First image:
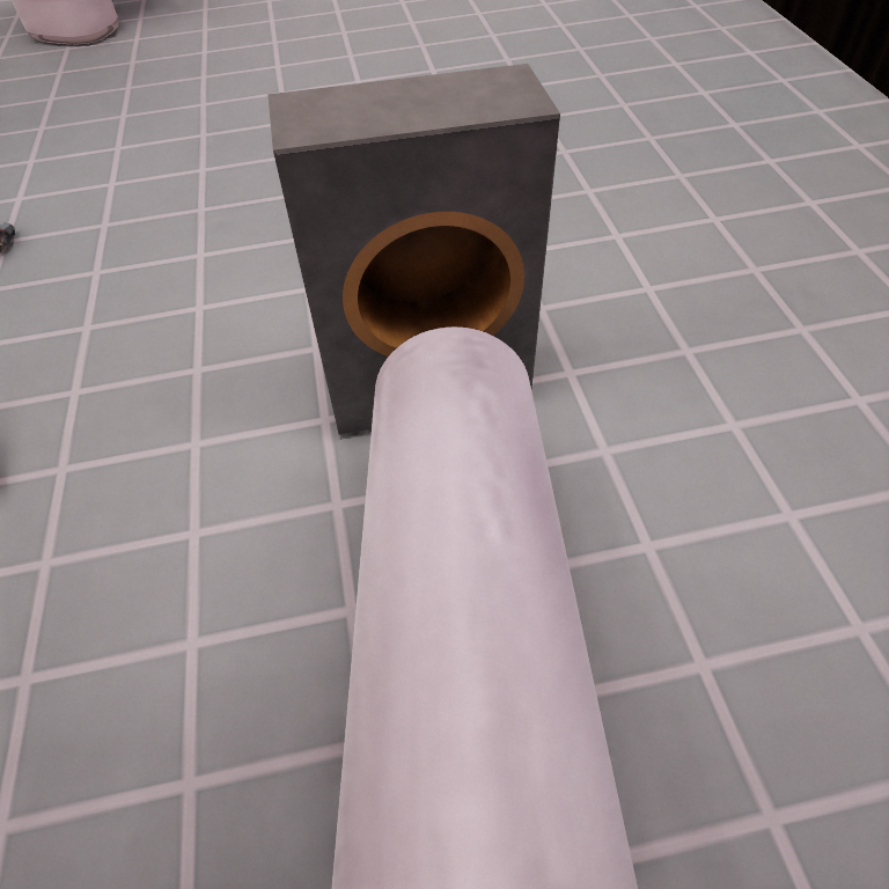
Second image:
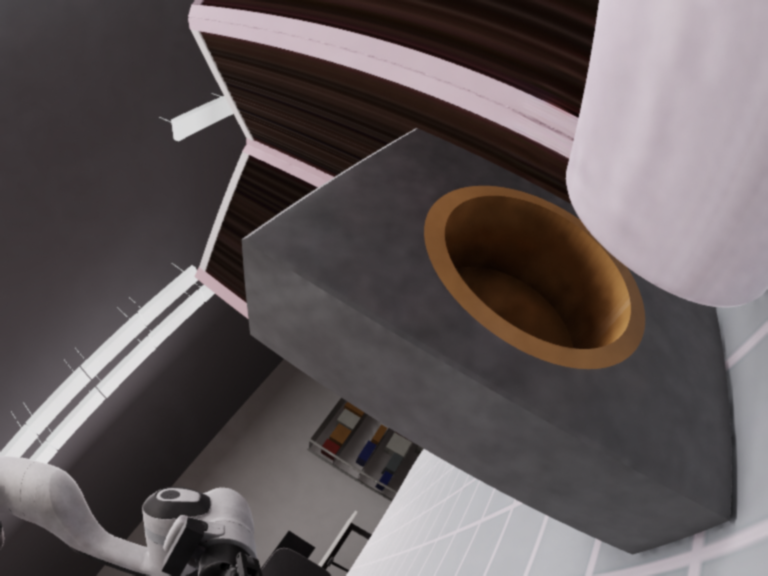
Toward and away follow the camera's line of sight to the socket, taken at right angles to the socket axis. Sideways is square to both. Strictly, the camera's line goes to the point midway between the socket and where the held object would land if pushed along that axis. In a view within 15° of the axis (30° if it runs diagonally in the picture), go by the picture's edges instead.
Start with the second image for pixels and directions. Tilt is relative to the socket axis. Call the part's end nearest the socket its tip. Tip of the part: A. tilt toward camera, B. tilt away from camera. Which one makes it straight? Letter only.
A
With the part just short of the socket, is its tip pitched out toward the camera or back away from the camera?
Back away from the camera
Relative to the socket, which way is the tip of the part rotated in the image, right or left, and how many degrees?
Right, 9 degrees
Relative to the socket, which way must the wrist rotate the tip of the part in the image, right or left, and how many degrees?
Left, 9 degrees
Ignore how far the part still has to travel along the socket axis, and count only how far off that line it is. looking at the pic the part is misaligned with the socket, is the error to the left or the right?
to the right
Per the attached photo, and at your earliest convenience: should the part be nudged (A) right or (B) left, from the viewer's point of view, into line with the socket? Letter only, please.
B
